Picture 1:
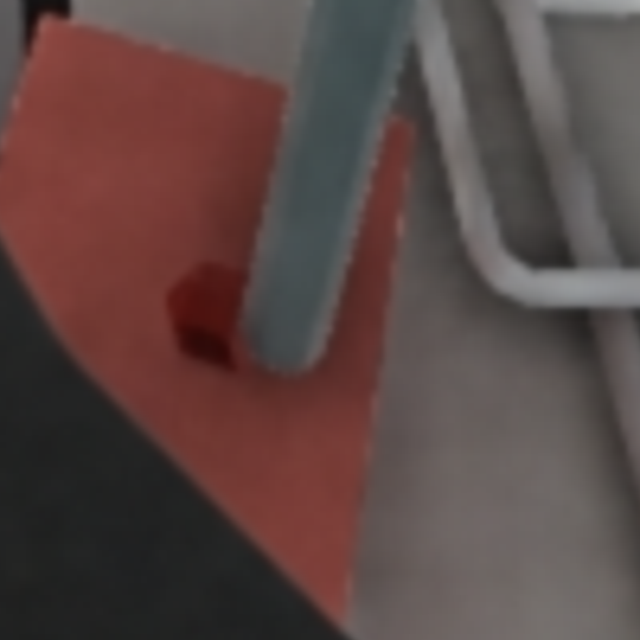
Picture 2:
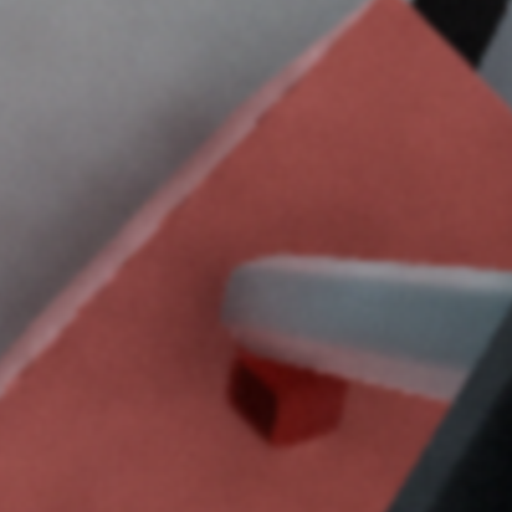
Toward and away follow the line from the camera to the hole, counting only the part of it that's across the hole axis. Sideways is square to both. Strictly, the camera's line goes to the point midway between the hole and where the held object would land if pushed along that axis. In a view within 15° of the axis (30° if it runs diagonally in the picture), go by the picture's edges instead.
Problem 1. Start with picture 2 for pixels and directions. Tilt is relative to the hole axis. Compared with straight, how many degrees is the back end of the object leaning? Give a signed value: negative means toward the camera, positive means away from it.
-13°
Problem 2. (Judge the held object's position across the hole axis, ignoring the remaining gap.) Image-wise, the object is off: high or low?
High
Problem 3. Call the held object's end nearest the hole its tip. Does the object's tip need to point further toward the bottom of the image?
Yes
